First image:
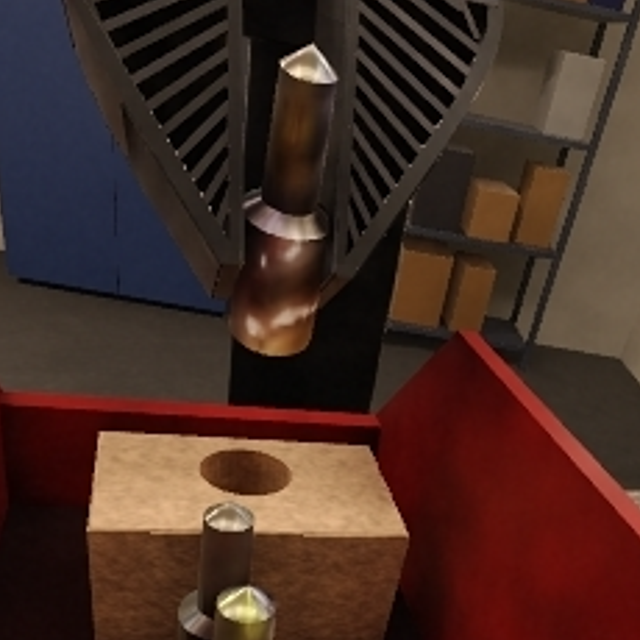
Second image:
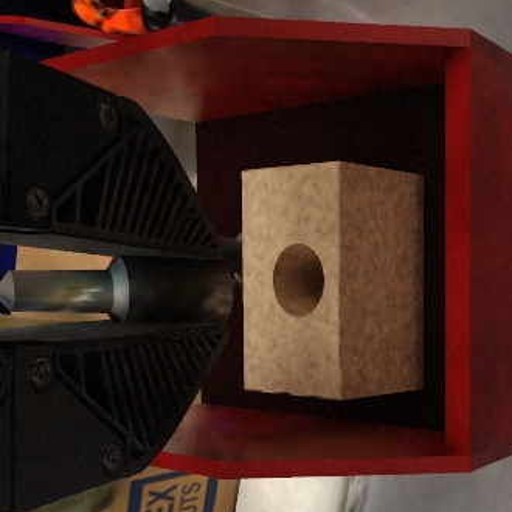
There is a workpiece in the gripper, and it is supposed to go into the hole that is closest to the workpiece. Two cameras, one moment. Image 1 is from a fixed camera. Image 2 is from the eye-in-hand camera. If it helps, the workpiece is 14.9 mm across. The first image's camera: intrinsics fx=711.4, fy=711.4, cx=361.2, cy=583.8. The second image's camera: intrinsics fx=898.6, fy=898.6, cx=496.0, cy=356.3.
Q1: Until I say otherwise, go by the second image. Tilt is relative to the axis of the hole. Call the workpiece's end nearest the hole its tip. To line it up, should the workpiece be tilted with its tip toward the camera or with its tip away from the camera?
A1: Tilt it 16.3° with its tip away from the camera.

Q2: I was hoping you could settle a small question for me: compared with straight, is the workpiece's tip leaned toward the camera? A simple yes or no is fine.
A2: Yes

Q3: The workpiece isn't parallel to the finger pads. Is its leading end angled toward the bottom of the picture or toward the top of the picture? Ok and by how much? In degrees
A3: 0.9° up

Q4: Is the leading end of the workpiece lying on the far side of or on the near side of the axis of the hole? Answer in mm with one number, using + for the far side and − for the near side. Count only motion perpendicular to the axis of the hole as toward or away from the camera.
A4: -4.4

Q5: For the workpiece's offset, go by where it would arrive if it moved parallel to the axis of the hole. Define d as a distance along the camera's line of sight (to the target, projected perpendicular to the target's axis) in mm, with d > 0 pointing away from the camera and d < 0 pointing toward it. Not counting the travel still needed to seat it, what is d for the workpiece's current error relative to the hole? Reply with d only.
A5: -4.4

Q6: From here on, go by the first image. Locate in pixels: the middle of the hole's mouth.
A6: (246, 471)

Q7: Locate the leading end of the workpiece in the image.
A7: (270, 329)

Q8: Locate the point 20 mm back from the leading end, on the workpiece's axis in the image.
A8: (286, 223)

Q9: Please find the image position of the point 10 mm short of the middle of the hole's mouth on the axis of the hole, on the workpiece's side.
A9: (250, 426)

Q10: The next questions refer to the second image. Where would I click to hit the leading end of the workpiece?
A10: (219, 291)

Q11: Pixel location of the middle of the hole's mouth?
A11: (297, 280)

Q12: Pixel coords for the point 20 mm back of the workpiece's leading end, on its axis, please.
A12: (126, 291)

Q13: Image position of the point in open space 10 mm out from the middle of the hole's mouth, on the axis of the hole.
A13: (266, 279)

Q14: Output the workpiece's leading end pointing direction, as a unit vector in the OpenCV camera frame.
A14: [0.78, -0.04, 0.63]

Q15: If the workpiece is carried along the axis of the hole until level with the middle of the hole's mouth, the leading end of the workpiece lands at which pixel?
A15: (310, 291)

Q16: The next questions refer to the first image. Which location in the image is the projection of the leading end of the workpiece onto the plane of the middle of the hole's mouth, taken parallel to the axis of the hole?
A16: (257, 461)
